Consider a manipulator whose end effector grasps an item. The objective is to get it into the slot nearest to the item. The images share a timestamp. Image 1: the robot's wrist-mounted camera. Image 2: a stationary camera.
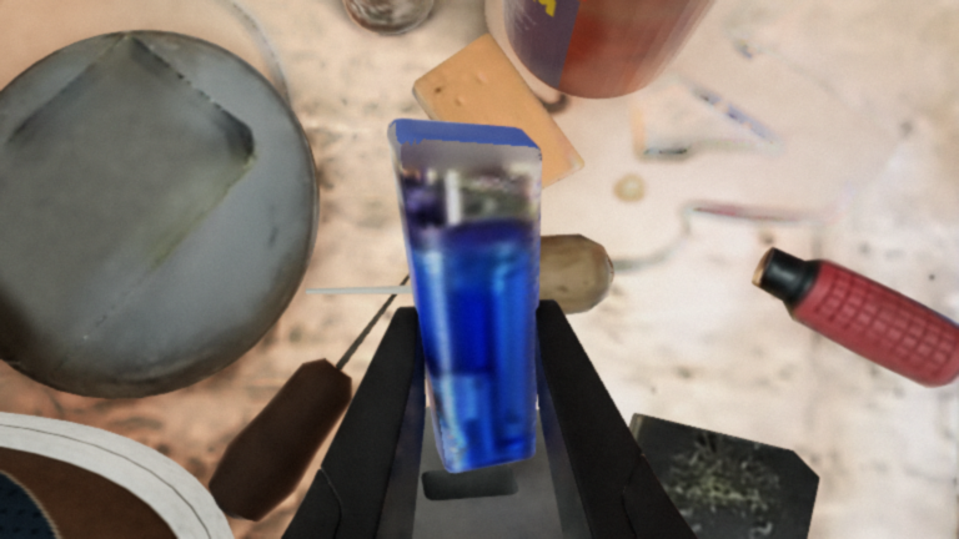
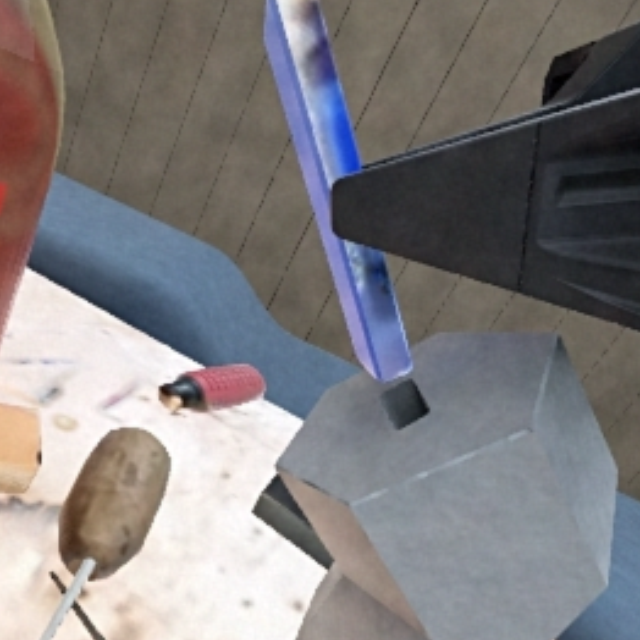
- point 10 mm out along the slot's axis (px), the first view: [465, 449]
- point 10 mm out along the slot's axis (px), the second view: [384, 369]
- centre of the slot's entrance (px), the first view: [469, 482]
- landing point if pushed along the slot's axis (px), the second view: [400, 395]
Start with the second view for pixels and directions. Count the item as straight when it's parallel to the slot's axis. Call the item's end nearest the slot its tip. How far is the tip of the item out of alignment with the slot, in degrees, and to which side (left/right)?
12 degrees, left
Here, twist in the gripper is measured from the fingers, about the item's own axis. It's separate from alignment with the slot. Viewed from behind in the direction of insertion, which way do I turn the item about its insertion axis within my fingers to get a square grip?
Clockwise
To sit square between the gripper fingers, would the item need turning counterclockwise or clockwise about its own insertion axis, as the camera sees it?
Clockwise
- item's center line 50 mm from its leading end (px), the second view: [327, 158]
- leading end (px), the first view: [486, 454]
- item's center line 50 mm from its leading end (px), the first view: [474, 286]
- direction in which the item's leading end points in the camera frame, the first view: [0.05, 0.78, 0.63]
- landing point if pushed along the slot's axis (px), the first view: [488, 482]
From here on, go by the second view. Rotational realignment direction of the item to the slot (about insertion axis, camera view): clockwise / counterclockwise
clockwise
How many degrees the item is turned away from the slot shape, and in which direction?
8° counterclockwise
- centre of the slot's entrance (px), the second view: [402, 403]
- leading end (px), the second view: [384, 367]
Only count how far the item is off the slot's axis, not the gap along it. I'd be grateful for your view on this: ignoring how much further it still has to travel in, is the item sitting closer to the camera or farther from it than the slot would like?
farther
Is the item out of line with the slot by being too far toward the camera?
No
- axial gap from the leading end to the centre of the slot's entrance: 8.5 mm
